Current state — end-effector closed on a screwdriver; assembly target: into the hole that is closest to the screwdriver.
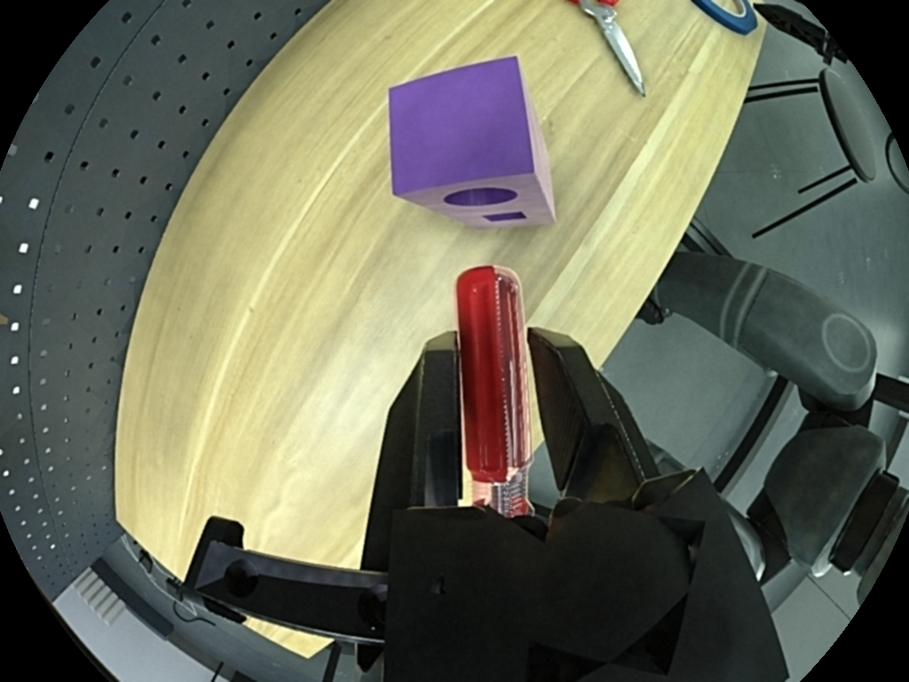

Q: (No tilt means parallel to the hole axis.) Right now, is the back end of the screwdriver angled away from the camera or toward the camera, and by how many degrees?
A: Toward the camera, 17 degrees
